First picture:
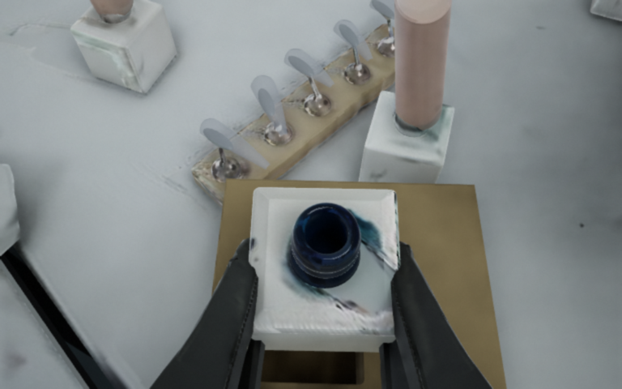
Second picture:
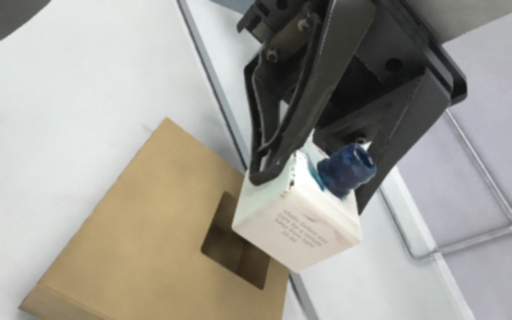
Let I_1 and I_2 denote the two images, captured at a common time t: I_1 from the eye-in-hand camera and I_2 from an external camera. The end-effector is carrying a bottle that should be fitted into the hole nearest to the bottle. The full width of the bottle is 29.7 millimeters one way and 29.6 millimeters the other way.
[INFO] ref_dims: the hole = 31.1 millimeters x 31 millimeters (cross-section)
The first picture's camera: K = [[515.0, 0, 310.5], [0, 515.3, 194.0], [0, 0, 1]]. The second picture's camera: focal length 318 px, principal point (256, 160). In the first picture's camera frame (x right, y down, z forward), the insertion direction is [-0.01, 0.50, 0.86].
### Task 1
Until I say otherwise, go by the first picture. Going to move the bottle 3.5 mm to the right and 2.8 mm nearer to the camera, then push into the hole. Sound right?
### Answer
Not yet. That move goes the wrong way. Tilt the bottle's back end 6.3° further from the camera, pivoting on its leading end. Move the bottle 3.5 mm to the left and 2.8 mm nearer to the camera. Then push it straight in.
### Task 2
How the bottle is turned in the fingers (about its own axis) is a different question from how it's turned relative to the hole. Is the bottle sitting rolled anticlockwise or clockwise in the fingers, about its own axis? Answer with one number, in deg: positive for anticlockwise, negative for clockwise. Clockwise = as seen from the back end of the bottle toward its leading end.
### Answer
0.5
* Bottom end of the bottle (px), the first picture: (321, 288)
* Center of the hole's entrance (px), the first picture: (306, 324)
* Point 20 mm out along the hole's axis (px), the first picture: (306, 301)
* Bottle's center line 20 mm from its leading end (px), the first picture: (323, 265)
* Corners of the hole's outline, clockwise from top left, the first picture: (255, 270), (361, 273), (364, 384), (245, 381)
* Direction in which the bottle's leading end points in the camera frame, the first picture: [0.00, 0.40, 0.91]
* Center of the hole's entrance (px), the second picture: (242, 238)
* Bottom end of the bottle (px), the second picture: (269, 219)
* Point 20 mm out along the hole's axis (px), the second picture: (275, 220)
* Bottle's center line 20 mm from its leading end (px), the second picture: (310, 192)
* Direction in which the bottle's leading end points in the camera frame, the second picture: [-0.65, 0.54, 0.53]
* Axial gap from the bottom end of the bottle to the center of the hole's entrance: 21.6 mm
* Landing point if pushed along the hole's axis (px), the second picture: (234, 239)
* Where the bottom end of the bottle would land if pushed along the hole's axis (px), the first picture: (319, 315)
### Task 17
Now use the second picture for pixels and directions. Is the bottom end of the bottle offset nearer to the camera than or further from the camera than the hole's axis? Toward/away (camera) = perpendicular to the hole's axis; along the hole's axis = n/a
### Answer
Nearer
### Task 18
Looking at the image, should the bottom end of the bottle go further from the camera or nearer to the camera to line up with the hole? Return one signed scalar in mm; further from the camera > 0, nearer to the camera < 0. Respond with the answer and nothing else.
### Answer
4.3
